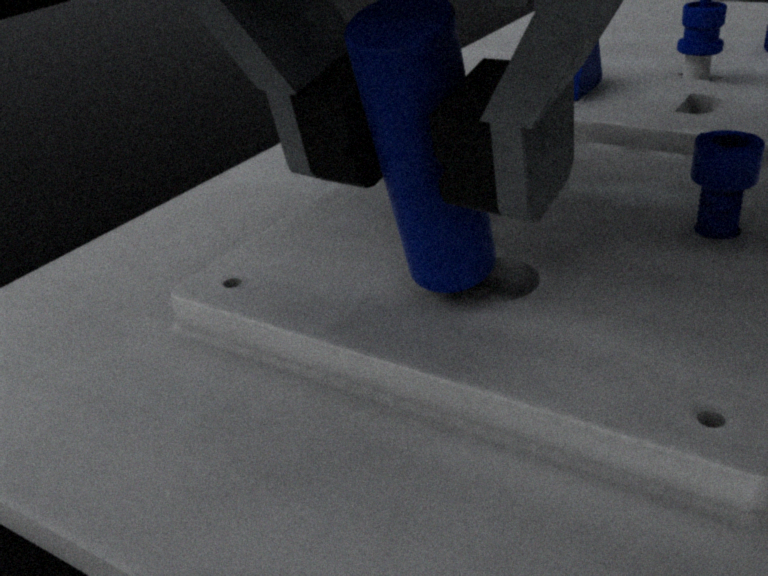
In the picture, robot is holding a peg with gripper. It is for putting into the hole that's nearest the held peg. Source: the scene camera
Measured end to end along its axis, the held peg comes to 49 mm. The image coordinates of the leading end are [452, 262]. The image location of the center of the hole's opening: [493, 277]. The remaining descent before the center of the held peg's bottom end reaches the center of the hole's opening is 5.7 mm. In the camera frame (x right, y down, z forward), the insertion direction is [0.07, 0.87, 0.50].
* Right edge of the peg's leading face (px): [496, 257]
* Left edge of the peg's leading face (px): [409, 267]
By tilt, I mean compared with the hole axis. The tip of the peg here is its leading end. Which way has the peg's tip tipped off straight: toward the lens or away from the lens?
Away from the lens, by 17°.
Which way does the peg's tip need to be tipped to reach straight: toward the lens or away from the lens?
Toward the lens, by 17°.
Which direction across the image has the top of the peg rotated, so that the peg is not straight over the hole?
Left
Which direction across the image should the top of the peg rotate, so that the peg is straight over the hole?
Right
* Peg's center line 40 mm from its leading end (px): [410, 74]
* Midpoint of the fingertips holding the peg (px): [429, 183]
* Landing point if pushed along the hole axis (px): [453, 289]
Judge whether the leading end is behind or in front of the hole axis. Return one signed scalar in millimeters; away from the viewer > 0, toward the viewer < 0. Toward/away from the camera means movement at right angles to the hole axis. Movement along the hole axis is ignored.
-4.2
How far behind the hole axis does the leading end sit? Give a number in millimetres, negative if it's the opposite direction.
-4.2
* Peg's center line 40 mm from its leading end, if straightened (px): [446, 41]
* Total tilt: 18°
